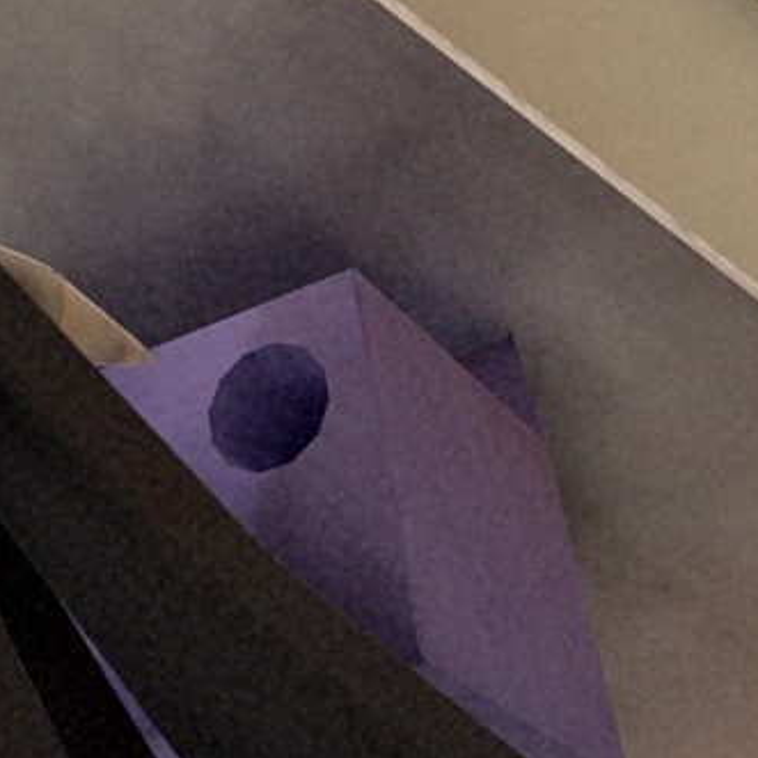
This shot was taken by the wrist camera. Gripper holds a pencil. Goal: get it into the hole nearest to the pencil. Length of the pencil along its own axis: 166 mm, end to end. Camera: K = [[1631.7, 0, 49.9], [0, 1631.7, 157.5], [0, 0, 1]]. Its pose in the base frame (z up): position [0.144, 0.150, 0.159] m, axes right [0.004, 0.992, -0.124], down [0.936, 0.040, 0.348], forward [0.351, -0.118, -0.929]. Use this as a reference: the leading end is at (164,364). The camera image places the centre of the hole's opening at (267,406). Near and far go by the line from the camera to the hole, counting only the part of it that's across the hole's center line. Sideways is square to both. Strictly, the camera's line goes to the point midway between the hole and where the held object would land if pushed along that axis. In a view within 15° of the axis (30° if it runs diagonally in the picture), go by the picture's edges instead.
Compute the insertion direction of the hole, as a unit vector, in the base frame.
[0.67, 0.53, -0.51]
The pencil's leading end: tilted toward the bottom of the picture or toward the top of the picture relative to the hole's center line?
up
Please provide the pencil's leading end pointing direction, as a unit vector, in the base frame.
[0.53, 0.58, -0.62]
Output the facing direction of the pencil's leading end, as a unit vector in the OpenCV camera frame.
[0.65, 0.30, 0.69]
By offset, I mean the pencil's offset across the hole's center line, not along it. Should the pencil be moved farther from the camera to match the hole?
No
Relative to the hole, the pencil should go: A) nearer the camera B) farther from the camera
A
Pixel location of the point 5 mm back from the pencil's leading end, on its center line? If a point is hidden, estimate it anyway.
(123,349)
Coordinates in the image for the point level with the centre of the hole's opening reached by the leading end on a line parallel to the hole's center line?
(206,394)
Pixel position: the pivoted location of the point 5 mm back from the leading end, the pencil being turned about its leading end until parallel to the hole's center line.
(127,337)
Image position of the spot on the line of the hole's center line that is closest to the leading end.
(225,375)
